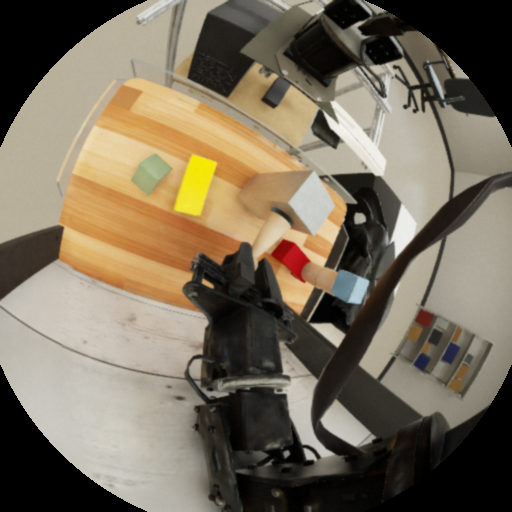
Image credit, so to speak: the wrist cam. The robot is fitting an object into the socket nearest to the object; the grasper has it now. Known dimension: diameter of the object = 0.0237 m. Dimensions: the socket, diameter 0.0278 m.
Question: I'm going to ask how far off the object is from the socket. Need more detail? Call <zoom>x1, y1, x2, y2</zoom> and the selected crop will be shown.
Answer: <zoom>230, 180, 330, 280</zoom>
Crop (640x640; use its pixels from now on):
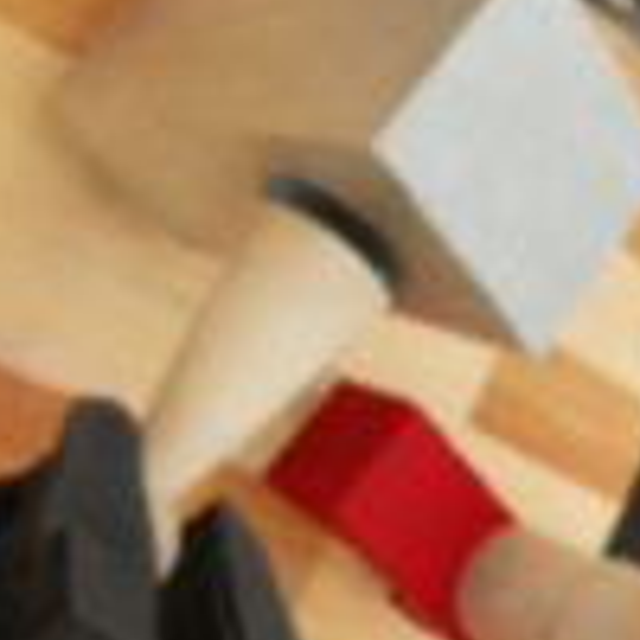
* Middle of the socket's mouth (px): x=335, y=235
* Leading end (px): x=322, y=255
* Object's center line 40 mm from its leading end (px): x=152, y=476
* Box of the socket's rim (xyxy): [259, 172, 413, 297]
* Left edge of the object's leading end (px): x=256, y=205
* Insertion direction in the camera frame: [0.61, -0.79, 0.06]
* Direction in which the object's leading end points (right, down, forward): [0.61, -0.79, 0.05]
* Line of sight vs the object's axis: 74 degrees
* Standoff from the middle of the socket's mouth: 4.3 mm
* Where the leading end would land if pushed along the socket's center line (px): x=339, y=232
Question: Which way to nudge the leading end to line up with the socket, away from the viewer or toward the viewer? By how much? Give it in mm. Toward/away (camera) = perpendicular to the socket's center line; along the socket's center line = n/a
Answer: Can't tell exactly from this view: probably between 6.0 mm toward and 8.0 mm away. A closer look or another angle would help.
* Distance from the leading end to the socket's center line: 2.4 mm
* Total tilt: 1 degree
